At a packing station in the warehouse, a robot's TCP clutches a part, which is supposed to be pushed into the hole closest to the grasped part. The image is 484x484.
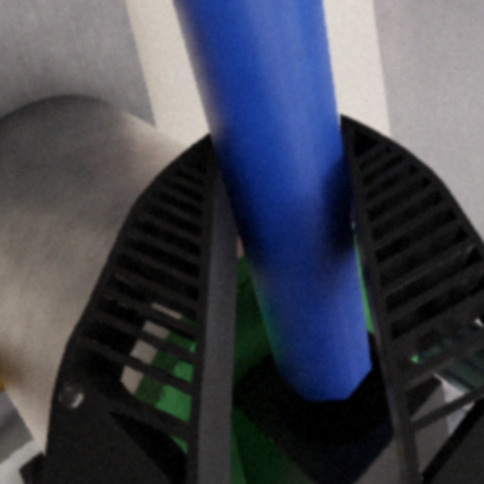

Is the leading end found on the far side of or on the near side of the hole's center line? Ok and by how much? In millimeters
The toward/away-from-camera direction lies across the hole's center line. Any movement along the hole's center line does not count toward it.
2.4 mm to the far side
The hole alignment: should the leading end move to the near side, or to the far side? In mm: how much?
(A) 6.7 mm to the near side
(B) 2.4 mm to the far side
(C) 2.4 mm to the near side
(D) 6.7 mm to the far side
C
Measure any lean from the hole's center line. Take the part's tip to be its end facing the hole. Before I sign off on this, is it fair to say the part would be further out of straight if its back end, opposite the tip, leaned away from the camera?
No
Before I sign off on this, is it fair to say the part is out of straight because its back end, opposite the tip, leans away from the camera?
No
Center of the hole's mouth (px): (330, 387)
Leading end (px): (323, 354)
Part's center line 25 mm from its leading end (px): (311, 296)
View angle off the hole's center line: 40°
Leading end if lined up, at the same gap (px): (326, 362)
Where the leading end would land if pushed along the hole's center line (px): (328, 378)
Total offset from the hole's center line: 2.4 mm
